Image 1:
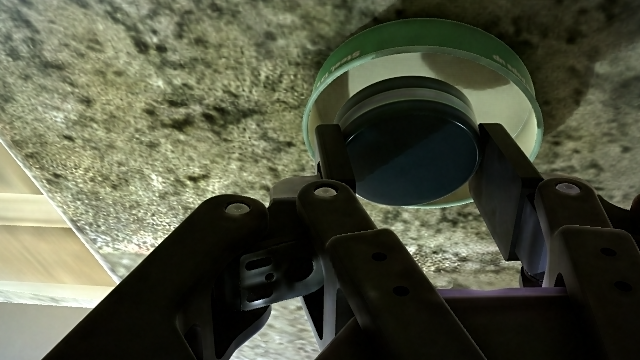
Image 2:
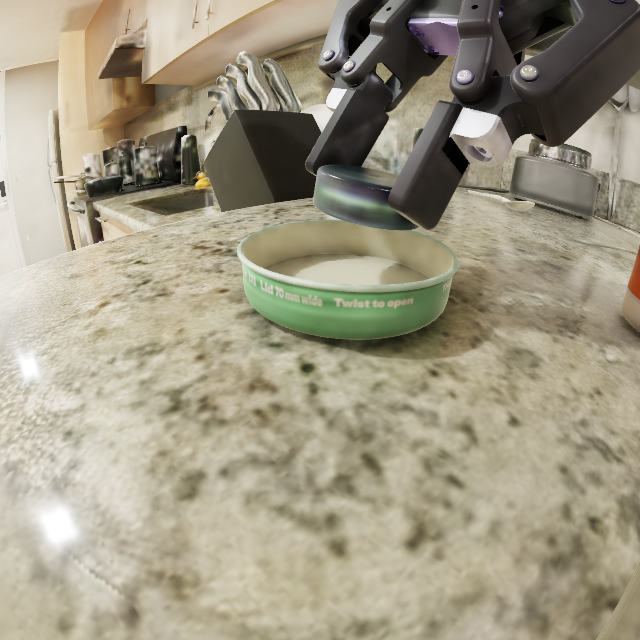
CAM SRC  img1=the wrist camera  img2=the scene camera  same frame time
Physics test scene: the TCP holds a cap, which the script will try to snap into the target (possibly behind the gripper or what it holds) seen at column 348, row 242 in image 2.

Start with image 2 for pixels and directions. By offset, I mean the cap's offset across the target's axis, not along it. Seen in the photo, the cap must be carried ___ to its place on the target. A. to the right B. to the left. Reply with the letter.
B
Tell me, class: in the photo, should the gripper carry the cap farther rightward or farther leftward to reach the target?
It should carry it farther leftward.
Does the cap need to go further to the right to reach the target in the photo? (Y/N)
N
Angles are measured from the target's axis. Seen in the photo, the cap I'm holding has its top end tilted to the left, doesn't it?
No
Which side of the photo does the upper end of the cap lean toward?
The right.
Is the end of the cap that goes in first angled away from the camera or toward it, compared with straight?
away
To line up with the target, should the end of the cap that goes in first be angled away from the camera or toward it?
toward
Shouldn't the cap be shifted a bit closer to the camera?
Yes
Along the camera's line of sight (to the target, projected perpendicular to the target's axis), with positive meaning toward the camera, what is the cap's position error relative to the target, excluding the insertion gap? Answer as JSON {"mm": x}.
{"mm": -14.1}
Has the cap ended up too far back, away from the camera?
Yes
